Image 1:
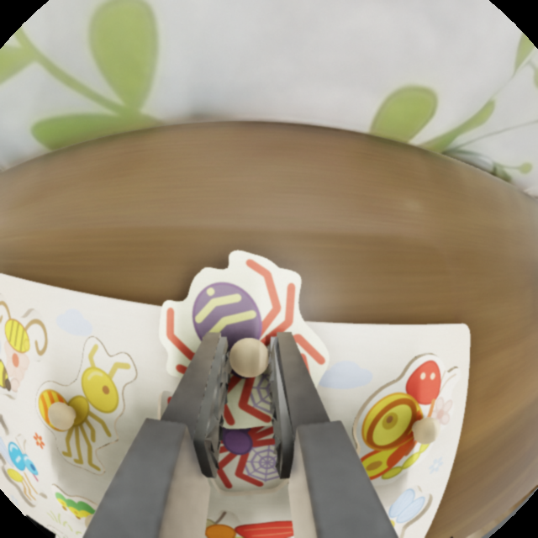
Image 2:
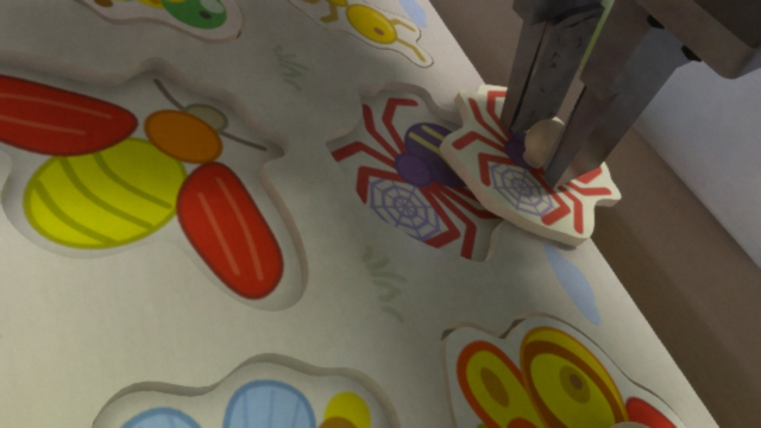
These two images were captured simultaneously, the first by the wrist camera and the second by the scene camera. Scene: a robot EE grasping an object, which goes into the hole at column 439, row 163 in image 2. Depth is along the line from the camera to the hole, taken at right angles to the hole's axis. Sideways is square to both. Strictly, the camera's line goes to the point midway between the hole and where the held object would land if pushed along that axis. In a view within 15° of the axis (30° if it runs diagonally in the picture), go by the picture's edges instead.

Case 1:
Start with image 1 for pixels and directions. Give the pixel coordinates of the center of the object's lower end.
(245, 342)
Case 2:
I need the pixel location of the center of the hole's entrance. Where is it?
(239, 432)
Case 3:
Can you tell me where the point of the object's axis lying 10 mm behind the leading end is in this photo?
(243, 345)
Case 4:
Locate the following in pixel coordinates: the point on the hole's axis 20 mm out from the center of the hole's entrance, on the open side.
(236, 456)
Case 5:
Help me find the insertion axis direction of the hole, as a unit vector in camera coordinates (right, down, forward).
[-0.08, 0.27, 0.96]
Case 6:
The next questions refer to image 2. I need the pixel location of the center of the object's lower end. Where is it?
(529, 162)
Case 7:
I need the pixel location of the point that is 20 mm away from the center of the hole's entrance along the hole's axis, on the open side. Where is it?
(484, 107)
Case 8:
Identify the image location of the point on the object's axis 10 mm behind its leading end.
(550, 139)
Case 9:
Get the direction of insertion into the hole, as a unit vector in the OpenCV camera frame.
[-0.47, 0.61, 0.64]
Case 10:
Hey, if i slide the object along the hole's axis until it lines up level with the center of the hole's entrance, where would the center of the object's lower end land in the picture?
(525, 167)
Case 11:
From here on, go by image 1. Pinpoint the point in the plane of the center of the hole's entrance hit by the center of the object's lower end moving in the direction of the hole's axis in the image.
(245, 342)
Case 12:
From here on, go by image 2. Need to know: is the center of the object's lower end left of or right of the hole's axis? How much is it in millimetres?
18.8 mm right
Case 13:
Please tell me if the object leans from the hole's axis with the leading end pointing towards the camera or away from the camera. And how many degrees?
2.4° away
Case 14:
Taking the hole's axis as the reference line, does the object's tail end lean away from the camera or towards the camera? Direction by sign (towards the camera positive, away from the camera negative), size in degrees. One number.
2.4
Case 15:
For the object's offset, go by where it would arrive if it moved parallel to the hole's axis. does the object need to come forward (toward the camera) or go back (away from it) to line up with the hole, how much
forward, 30.1 mm
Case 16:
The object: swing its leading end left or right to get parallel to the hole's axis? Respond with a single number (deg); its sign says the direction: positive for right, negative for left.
-2.8
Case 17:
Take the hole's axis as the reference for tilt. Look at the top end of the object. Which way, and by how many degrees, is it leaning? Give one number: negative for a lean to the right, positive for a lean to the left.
+2.8°
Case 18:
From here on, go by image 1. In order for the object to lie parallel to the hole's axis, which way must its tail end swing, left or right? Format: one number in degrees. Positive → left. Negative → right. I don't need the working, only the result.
-1.4
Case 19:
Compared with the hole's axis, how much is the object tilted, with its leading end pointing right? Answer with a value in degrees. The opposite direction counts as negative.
1.4
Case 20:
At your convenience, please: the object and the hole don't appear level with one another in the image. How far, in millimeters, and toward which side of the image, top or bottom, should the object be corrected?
Toward the bottom, 35.4 mm
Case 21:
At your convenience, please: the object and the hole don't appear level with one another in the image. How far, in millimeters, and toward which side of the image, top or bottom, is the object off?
Toward the top, 35.4 mm
